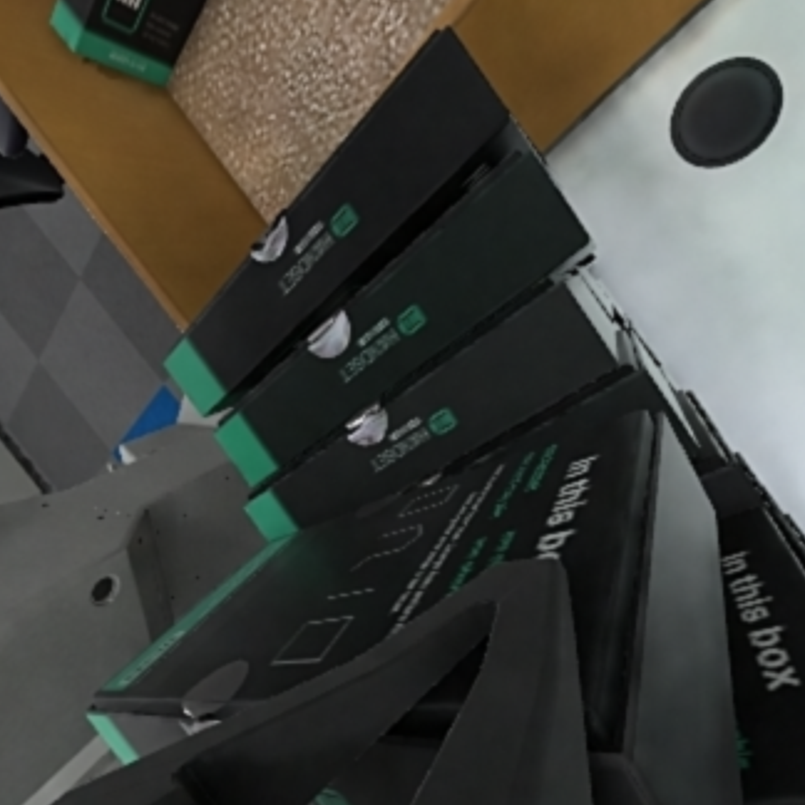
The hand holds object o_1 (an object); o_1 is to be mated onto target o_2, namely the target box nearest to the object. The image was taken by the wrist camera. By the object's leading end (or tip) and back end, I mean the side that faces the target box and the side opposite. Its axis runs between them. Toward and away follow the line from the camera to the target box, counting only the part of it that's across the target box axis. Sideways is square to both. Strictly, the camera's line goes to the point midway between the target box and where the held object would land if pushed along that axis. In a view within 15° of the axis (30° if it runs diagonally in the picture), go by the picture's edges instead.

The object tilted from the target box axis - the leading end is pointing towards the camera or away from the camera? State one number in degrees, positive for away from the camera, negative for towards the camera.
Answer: -9
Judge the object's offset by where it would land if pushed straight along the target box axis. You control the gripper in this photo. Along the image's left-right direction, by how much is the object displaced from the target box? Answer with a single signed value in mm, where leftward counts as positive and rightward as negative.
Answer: +5.8 mm
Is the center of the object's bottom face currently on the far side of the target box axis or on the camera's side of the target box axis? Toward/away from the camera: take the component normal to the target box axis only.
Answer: camera's side
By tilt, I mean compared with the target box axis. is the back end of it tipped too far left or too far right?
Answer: left
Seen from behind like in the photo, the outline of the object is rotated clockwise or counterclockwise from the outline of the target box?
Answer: clockwise
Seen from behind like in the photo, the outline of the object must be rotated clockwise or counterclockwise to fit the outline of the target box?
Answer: counterclockwise
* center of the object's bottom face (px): (430, 527)
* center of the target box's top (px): (450, 520)
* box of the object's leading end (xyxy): [281, 410, 702, 593]
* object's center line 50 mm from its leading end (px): (369, 610)
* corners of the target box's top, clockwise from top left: (291, 562), (643, 363), (705, 454), (331, 617)
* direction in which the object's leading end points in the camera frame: [0.47, -0.41, 0.78]
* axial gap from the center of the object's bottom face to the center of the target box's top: 16.1 mm
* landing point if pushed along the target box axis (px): (442, 510)
